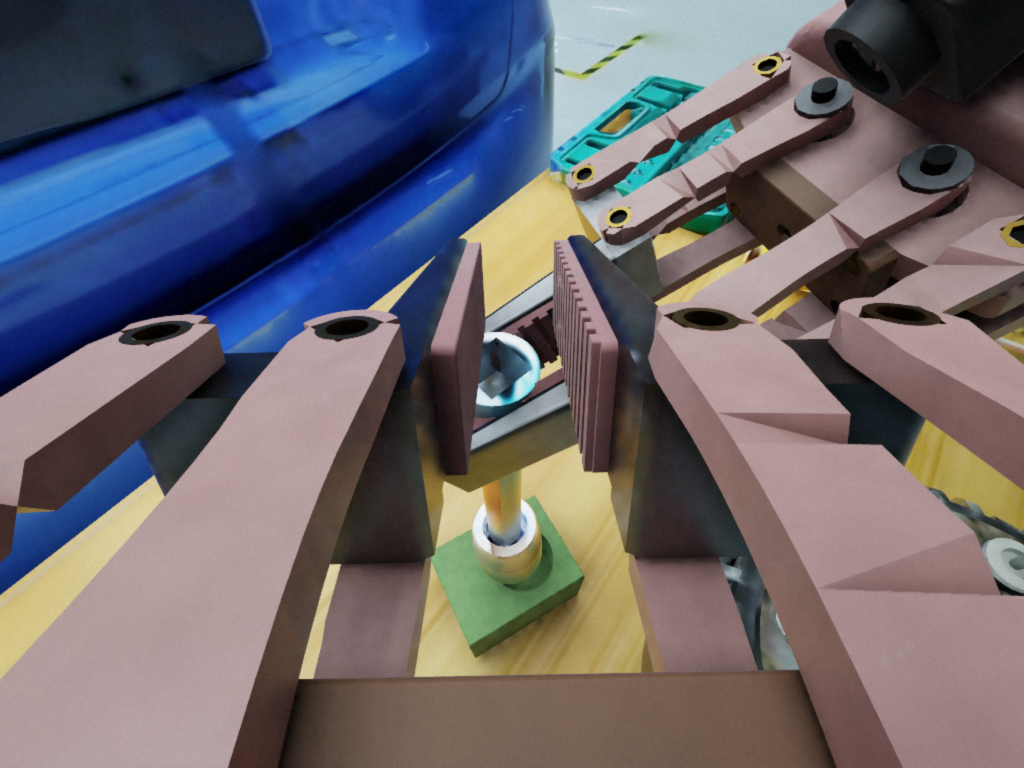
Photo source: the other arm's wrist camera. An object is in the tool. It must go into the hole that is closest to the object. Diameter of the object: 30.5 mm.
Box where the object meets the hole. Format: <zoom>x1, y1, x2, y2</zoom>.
<zoom>390, 430, 600, 640</zoom>
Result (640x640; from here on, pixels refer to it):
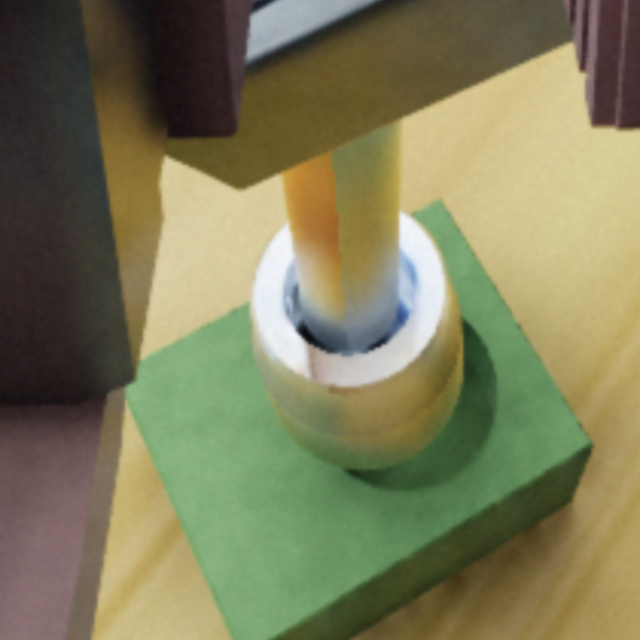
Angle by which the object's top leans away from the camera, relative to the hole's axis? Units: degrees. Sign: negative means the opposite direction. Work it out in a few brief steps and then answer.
Leading end at (364, 368)
50 mm back along its center line: (341, 251)
If it were straight, that would be at (357, 247)
The difference has a component of 3.5 px towards the camera
At about 7.46 px/mm, that's 3.5 / 7.46 = 0.5 mm
Its top leans asin(0.5 / 50) = 1° that way, so its leading end points away from the camera
So: -1
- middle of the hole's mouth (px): (401, 389)
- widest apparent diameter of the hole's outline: 196 px
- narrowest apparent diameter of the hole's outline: 191 px
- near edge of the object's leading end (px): (367, 471)
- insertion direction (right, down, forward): [0.02, 0.59, 0.80]
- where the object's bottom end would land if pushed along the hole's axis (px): (366, 399)
